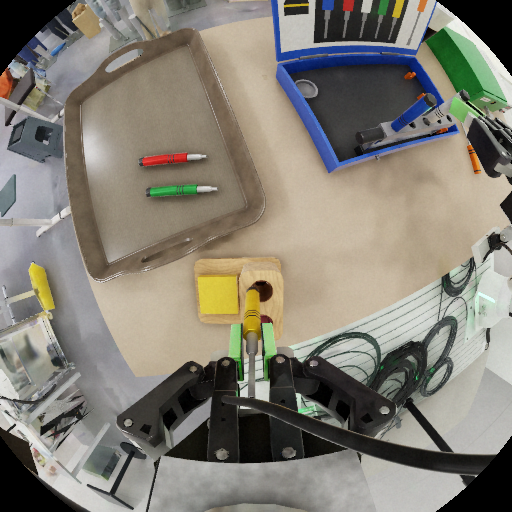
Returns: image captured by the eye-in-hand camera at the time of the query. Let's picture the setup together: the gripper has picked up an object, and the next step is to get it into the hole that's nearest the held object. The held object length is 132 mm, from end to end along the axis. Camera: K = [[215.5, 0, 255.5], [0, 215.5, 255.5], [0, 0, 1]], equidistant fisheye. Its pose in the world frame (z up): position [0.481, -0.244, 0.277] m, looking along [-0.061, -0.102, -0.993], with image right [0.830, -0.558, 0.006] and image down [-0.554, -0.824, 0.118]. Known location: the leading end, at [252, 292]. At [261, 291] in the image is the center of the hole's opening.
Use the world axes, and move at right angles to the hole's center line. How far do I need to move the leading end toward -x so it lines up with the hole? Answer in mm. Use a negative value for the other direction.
-8
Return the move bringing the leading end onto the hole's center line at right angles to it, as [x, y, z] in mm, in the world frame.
[7.5, -5.2, 0.0]
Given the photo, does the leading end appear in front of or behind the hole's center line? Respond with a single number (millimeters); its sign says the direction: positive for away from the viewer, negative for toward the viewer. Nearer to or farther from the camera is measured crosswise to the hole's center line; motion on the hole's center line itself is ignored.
0
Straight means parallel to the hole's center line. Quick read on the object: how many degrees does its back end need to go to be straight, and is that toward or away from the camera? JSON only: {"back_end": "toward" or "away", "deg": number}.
{"back_end": "toward", "deg": 9}
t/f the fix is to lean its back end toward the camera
true
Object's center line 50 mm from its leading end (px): [252, 318]
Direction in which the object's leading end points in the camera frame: [-0.01, -0.27, 0.96]
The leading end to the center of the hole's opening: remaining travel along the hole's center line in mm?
Can't tell exactly from this far: roughly 0 to 8 mm. A closer look would help.
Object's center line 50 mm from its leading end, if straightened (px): [252, 309]
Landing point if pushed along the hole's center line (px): [252, 291]
